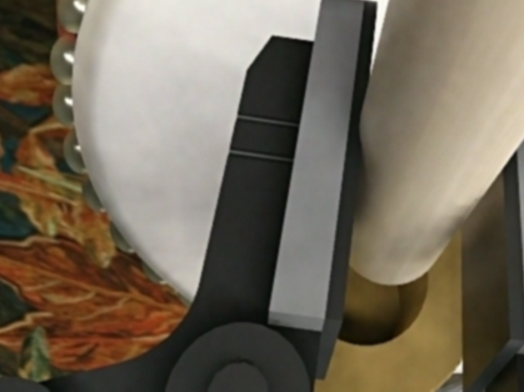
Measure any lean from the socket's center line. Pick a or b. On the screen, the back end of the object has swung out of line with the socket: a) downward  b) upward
a
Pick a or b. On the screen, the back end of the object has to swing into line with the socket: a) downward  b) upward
b
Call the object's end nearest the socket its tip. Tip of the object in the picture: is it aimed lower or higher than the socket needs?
higher
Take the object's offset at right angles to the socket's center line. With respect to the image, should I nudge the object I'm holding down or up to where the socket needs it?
down
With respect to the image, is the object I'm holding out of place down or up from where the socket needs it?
up
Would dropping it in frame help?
Yes
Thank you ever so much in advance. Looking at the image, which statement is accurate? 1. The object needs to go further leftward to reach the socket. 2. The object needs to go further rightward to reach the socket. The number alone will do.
1
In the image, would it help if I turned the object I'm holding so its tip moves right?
No
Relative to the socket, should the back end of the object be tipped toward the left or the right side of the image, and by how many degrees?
Toward the right side, 6 degrees
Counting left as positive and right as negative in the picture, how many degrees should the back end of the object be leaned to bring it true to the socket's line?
-6°
